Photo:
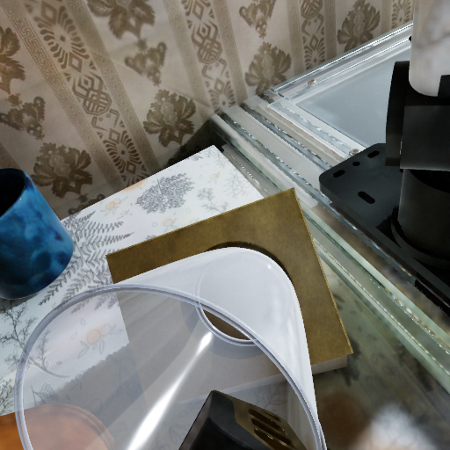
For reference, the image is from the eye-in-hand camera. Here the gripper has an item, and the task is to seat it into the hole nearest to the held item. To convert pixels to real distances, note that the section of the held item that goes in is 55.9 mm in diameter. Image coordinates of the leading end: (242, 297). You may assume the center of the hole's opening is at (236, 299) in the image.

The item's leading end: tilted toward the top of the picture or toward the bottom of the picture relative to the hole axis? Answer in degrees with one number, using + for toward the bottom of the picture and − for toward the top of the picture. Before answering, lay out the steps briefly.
Leading end at (242, 297)
50 mm back along its center line: (210, 350)
If it were straight, that would be at (220, 311)
The difference has a component of 39.8 px toward the bottom of the picture
At about 2.89 px/mm, that's 39.8 / 2.89 = 13.8 mm
Its rear end leans asin(13.8 / 50) = 16° that way, so its leading end points toward the top of the picture
Final answer: -16
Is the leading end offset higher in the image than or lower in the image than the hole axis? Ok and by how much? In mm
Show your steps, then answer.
Leading end at (242, 297), hole at (236, 299)
Gap along the axis ≈ 8.5 mm
Pushed straight in, it lands at (244, 295)
Its miss has a component of 3.8 px toward the top of the picture
Scale that way ≈ 2.01 px/mm
Offset = 3.8 / 2.01 = 1.9 mm
Final answer: 1.9 mm higher
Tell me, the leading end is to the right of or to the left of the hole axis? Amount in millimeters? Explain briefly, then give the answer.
Leading end at (242, 297), hole at (236, 299)
Gap along the axis ≈ 8.5 mm
Pushed straight in, it lands at (244, 295)
Its miss has a component of 8.8 px right
Scale that way ≈ 1.96 px/mm
Offset = 8.8 / 1.96 = 4.5 mm
Final answer: 4.5 mm right
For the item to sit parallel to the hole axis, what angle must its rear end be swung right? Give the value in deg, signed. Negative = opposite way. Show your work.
Leading end at (242, 297)
50 mm back along its center line: (210, 350)
If it were straight, that would be at (220, 311)
The difference has a component of 11.4 px left
At about 2.76 px/mm, that's 11.4 / 2.76 = 4.1 mm
Its rear end leans asin(4.1 / 50) = 5° that way, so its leading end points right
Final answer: +5
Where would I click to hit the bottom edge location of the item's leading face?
(245, 345)
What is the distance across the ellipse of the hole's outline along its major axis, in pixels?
119
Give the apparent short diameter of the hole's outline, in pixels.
114
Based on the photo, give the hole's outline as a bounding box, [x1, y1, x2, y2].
[180, 241, 295, 359]
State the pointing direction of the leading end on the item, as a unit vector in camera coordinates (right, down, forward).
[0.27, -0.19, 0.94]
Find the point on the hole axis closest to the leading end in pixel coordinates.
(233, 301)
